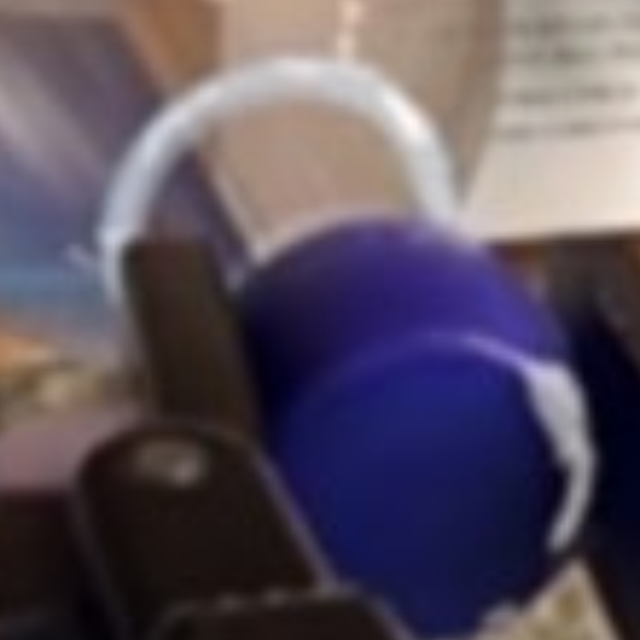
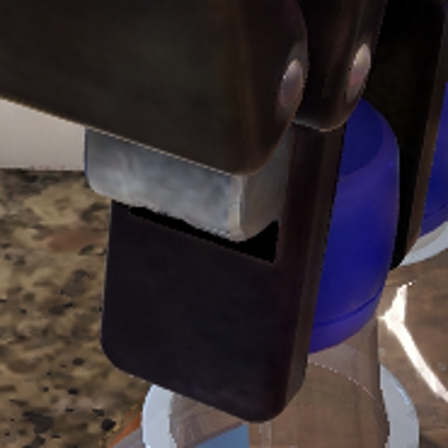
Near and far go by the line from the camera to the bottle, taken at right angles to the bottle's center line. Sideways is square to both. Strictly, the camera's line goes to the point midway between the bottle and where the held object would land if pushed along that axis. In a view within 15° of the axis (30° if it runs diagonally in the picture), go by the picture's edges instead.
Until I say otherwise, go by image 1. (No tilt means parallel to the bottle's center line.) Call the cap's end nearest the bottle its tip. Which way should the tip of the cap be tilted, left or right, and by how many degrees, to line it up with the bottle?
Left, 3 degrees
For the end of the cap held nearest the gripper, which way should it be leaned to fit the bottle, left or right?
right
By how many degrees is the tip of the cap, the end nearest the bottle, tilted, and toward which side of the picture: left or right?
3° to the right
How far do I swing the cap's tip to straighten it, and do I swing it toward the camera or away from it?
8°, toward the camera
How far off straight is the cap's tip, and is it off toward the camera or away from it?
8°, away from the camera
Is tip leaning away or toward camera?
away
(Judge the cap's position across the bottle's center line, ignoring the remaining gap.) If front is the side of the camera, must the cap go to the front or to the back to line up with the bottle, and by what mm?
To the front, 2.9 mm.
